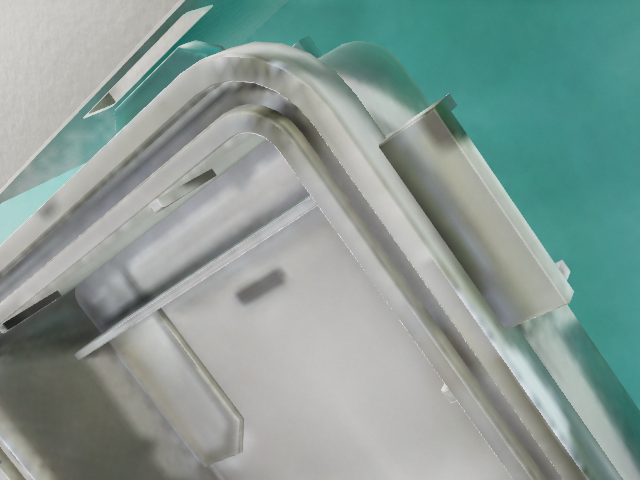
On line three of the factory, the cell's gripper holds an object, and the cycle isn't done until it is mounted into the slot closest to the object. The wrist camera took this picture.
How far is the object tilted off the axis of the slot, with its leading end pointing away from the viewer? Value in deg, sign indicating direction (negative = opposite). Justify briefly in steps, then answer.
If it were straight, the object would be seen about 79° from end-on
It's seen about 79° from end-on
Its back end leans 79 - 79 = 0°
Answer: 0

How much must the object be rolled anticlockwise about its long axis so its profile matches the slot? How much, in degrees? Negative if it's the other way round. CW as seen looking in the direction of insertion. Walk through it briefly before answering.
Across its leading end, its midline runs from x=118, y=110 to x=192, y=38
Matched to the slot, that would run from x=119, y=110 to x=192, y=38
So it's rolled about 0°
Answer: 0

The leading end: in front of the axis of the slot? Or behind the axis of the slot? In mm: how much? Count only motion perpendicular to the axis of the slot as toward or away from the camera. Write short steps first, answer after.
Leading end at x=153, y=76, slot at x=144, y=64
Gap along the axis ≈ 2.1 mm
Pushed straight in, it lands at x=146, y=66
Its miss has a component of 2.4 px away from the viewer
Scale that way ≈ 1.24 px/mm
Offset = 2.4 / 1.24 = 1.9 mm
Answer: 1.9 mm behind

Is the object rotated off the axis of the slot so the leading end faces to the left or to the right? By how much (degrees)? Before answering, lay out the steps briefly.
Leading end at x=153, y=76
50 mm back along its center line: x=313, y=296
If it were straight, that would be at x=312, y=297
The difference has a component of 1.4 px to the right
At about 5.32 px/mm, that's 1.4 / 5.32 = 0.3 mm
Its back end leans asin(0.3 / 50) = 0° that way
Answer: 0 degrees

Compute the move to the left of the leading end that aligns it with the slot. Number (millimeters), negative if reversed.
0.1

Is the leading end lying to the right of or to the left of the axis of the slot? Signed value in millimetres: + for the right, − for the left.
0.1

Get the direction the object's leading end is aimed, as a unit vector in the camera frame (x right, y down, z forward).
[-0.58, -0.81, -0.10]
